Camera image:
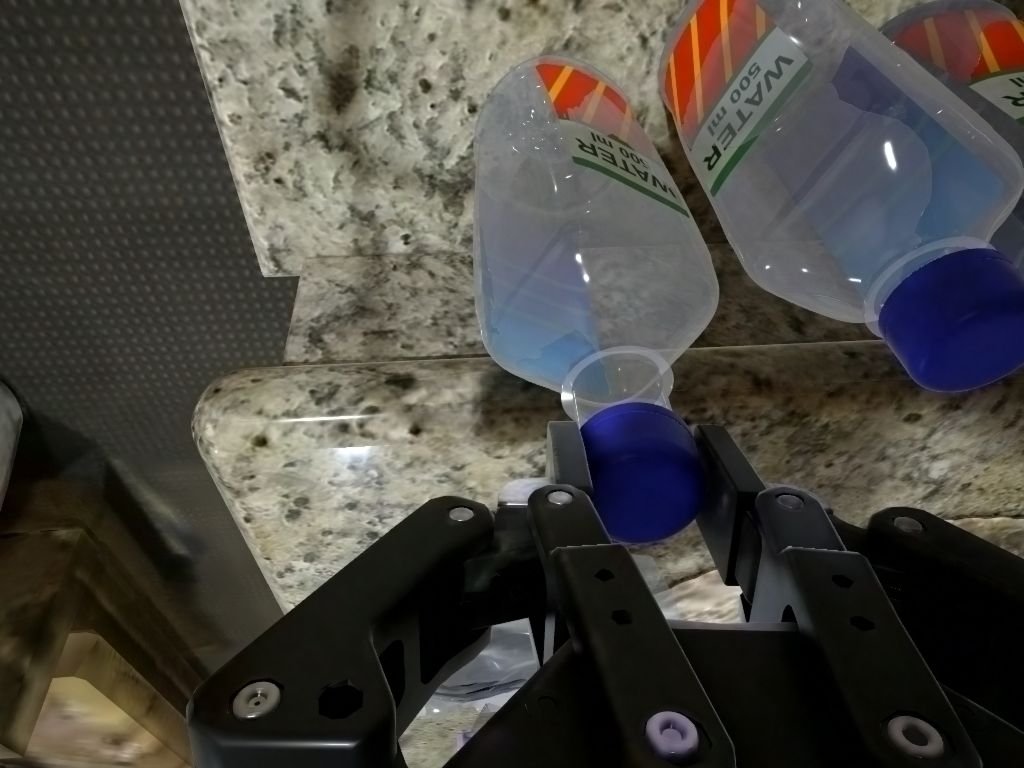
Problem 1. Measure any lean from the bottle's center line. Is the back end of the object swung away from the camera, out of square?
No
